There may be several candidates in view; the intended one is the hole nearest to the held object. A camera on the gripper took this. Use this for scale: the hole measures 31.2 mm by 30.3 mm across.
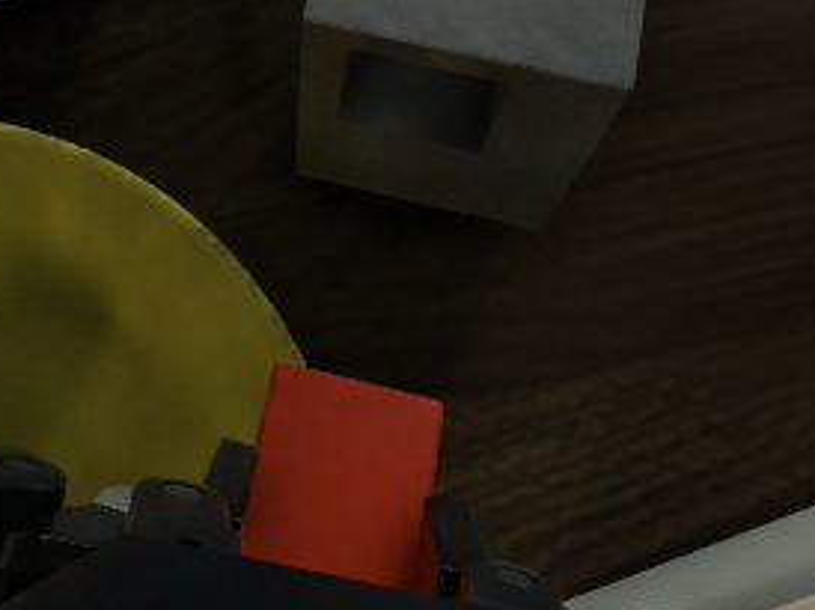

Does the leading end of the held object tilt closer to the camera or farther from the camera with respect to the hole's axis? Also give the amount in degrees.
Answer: 14° farther
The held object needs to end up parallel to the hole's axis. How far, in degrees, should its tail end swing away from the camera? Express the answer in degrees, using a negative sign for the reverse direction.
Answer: 14
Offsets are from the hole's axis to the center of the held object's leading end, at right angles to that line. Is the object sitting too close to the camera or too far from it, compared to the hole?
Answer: Too far
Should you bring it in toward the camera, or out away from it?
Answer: In toward the camera
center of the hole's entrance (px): [417, 103]
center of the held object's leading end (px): [348, 415]
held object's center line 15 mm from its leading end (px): [332, 497]
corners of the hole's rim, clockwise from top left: [346, 47], [510, 83], [481, 153], [337, 120]
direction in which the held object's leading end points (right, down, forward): [0.21, -0.75, 0.62]
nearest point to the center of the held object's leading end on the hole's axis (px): [350, 411]
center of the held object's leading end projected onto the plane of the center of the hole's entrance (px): [415, 113]
